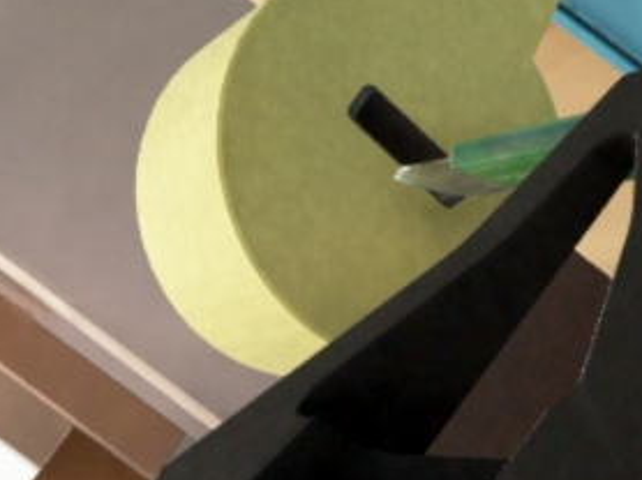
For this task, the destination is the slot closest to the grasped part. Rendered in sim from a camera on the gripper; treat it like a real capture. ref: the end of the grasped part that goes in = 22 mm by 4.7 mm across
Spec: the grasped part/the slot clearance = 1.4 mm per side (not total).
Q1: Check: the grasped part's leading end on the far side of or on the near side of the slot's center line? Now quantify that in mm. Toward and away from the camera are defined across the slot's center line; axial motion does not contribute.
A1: 5.1 mm to the near side

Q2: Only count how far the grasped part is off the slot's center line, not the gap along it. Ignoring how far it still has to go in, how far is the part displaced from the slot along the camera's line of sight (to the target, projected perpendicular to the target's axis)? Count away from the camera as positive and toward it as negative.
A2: -5.1 mm

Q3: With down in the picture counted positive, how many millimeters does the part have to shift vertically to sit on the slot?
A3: -7.0 mm

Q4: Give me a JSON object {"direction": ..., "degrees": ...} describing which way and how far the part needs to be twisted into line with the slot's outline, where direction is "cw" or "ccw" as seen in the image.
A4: {"direction": "cw", "degrees": 30}

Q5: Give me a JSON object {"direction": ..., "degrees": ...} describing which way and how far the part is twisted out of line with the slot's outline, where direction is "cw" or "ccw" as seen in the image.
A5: {"direction": "ccw", "degrees": 30}

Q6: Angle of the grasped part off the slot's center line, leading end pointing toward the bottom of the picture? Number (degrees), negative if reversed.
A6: -5

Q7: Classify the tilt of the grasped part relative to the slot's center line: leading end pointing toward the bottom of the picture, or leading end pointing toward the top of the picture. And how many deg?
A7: 5 deg up

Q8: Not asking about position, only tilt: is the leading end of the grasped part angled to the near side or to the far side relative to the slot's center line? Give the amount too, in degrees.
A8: 7 deg to the near side

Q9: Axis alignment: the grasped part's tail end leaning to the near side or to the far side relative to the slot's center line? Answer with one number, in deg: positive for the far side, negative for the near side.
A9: +7

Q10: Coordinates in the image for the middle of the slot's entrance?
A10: [411, 147]

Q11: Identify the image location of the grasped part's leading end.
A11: [419, 186]

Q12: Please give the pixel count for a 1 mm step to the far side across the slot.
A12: 4.4

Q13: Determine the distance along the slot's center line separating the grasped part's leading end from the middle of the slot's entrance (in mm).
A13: 5.6

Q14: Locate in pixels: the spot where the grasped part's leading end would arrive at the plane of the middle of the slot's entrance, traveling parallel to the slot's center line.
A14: [402, 192]

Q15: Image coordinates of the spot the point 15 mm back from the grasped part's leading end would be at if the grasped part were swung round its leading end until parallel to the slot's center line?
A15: [467, 169]
